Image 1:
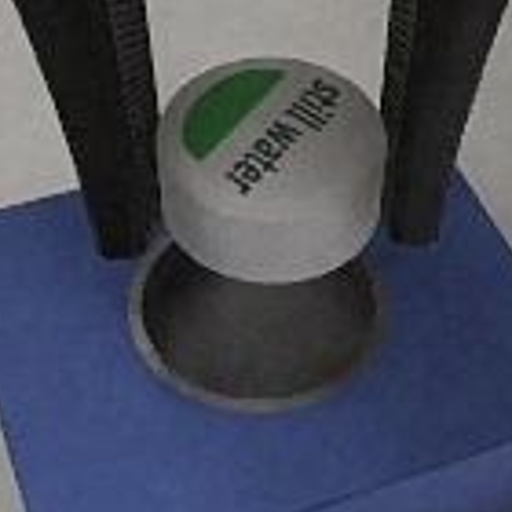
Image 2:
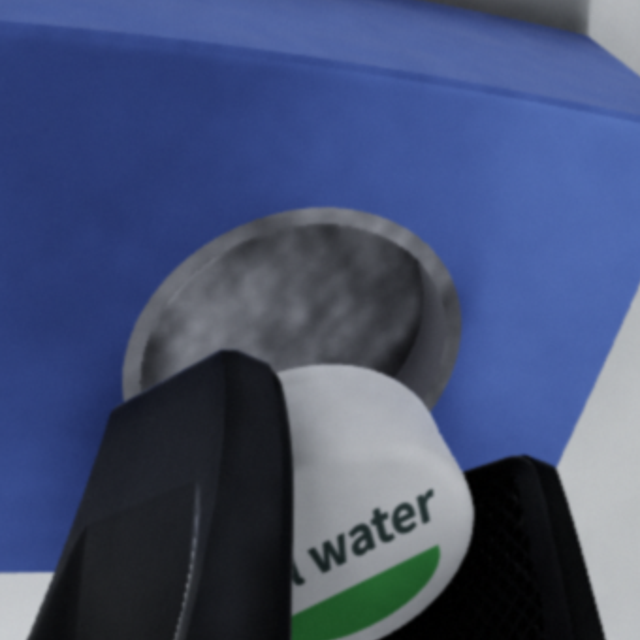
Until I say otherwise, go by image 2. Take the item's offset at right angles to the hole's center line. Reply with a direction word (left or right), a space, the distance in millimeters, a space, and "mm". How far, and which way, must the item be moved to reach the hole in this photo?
right 5.3 mm
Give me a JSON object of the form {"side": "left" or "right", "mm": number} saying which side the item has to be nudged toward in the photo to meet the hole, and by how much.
{"side": "right", "mm": 5.3}
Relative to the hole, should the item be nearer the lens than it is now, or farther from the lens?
Nearer
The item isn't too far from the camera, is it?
Yes, it is.
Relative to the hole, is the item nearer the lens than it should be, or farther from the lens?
Farther
